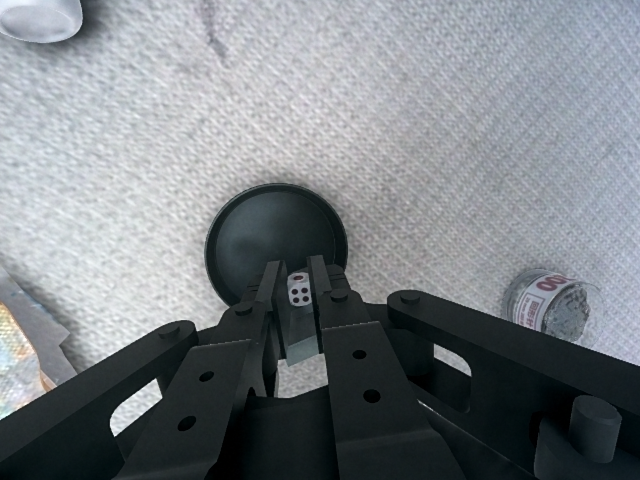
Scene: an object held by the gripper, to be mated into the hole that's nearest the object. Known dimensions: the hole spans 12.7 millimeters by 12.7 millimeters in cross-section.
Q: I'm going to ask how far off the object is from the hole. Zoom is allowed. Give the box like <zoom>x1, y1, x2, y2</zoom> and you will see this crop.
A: <zoom>250, 240, 350, 340</zoom>
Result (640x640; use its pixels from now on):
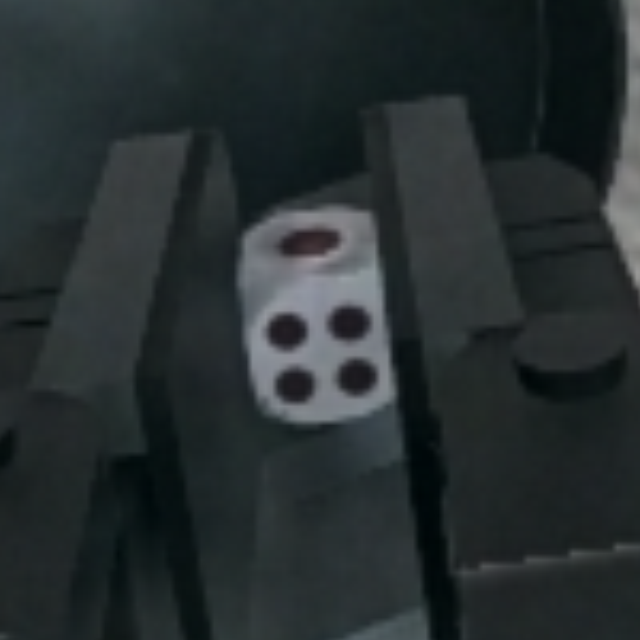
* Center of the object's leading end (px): (330, 381)
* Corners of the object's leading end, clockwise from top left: (254, 351), (404, 330), (413, 414), (251, 436)
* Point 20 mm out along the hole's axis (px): (271, 190)
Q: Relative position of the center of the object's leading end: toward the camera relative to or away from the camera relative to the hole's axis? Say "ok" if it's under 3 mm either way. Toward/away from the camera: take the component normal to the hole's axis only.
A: ok
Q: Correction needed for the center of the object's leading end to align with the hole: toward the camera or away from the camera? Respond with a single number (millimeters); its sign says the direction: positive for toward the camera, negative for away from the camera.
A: 0
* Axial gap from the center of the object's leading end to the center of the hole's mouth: 3 mm
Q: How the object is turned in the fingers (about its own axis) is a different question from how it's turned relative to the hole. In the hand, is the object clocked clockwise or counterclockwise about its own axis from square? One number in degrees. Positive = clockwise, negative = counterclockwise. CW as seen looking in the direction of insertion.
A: 0
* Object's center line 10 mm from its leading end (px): (312, 255)
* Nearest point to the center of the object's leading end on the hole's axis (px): (333, 382)
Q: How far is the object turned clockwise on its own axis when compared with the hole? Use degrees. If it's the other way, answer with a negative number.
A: 13
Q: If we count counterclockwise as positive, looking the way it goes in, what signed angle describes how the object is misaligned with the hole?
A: -13°
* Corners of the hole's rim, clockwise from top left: (238, 391), (401, 327), (455, 436), (279, 507)
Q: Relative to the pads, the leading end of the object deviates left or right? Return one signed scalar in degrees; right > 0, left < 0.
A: 0
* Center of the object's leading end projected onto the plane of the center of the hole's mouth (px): (340, 412)
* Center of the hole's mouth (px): (343, 413)
